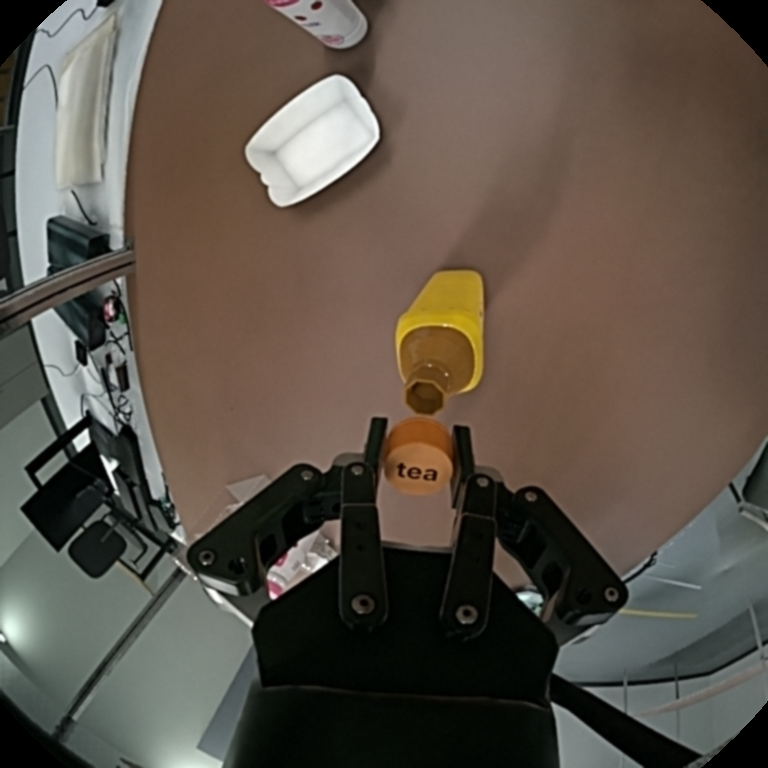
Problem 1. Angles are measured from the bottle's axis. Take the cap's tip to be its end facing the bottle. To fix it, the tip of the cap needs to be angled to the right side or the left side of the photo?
It needs to be angled to the right side.

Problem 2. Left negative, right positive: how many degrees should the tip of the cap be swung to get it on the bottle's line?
8.6°

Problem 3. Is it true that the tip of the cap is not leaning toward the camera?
Yes

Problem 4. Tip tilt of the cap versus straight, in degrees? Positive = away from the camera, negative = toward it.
+4.9°

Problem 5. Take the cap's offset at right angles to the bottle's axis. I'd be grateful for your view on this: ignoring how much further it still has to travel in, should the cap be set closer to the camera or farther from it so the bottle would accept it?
closer

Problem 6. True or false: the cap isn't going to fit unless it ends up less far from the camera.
True

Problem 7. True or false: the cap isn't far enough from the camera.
False

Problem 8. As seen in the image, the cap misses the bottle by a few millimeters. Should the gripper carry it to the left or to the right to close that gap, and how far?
To the left, 5 mm
